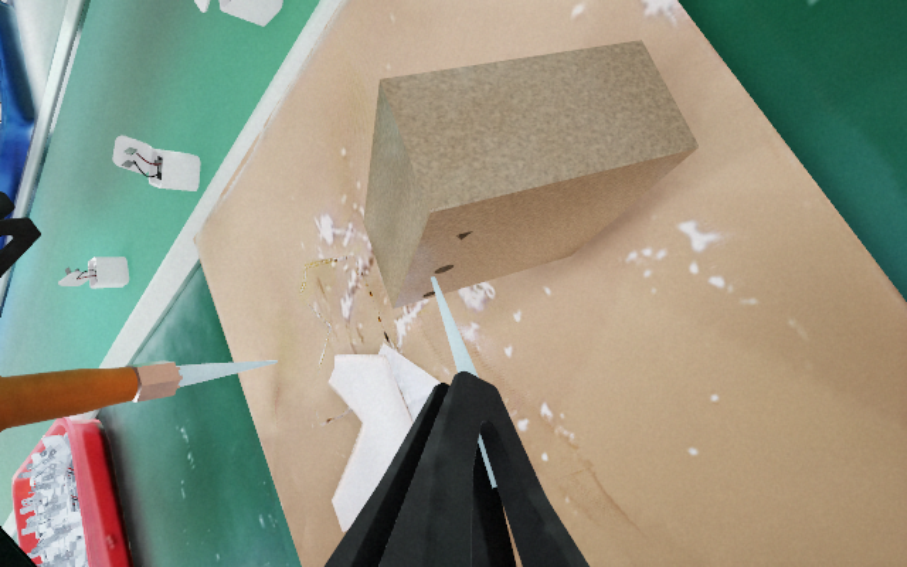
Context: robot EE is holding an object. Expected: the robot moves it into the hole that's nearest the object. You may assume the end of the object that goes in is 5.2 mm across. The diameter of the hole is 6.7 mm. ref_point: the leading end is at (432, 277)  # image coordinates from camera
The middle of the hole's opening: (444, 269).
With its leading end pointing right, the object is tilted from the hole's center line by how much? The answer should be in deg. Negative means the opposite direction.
0.3
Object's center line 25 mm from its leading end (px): (458, 349)
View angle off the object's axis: 68.1°
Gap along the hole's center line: 1.1 mm
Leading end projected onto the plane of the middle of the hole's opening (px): (431, 274)
